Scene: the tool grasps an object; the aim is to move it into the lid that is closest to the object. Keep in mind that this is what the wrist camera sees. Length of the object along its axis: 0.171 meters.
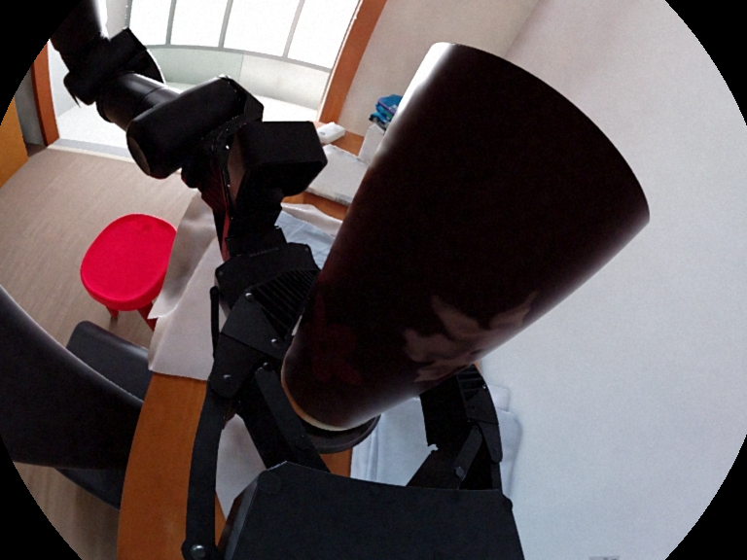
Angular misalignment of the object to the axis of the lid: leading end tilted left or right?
left
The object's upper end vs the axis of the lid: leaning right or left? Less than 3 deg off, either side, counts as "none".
right
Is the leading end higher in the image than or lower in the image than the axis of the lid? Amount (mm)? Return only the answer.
higher, 0.2 mm
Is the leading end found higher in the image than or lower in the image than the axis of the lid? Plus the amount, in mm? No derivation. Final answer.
higher, 0.2 mm
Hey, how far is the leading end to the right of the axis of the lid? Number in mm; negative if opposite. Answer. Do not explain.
-0.4
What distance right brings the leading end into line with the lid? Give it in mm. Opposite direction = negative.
0.4
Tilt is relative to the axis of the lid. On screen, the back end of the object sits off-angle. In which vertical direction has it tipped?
Up
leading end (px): (330, 382)
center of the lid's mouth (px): (326, 387)
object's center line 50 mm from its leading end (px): (366, 343)
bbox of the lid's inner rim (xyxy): [274, 340, 375, 438]
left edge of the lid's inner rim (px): (274, 379)
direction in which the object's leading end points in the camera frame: [-0.47, 0.66, 0.59]
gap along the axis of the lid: 12.7 mm
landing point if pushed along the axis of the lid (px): (326, 387)
